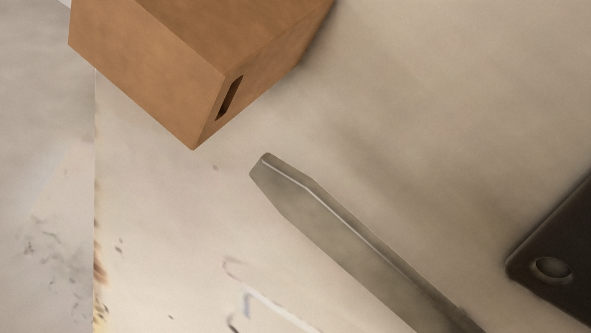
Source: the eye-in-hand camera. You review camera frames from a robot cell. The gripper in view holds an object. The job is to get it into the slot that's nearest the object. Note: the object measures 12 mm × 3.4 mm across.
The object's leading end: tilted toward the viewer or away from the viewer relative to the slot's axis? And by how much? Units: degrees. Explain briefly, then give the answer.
Leading end at (256, 162)
30 mm back along its center line: (368, 259)
If it were straight, that would be at (370, 259)
The difference has a component of 1.6 px away from the viewer
At about 0.81 px/mm, that's 1.6 / 0.81 = 2.0 mm
Its rear end leans asin(2.0 / 30) = 4° that way, so its leading end points toward the viewer
Answer: 4 deg toward

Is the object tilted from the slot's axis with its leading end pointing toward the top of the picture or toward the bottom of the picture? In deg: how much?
1 deg up

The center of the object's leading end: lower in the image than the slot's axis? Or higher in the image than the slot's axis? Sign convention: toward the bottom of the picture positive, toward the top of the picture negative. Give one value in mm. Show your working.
Leading end at (256, 162), slot at (228, 98)
Gap along the axis ≈ 12.2 mm
Pushed straight in, it lands at (211, 123)
Its miss has a component of 30.4 px toward the bottom of the picture
Scale that way ≈ 4.96 px/mm
Offset = 30.4 / 4.96 = 6.1 mm
Answer: 6.1

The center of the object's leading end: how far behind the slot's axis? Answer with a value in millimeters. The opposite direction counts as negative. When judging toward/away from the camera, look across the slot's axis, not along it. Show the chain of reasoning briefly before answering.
Leading end at (256, 162), slot at (228, 98)
Gap along the axis ≈ 12.2 mm
Pushed straight in, it lands at (211, 123)
Its miss has a component of 3.2 px away from the viewer
Scale that way ≈ 1.19 px/mm
Offset = 3.2 / 1.19 = 2.7 mm
Answer: 2.7

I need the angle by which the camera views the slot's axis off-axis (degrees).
76
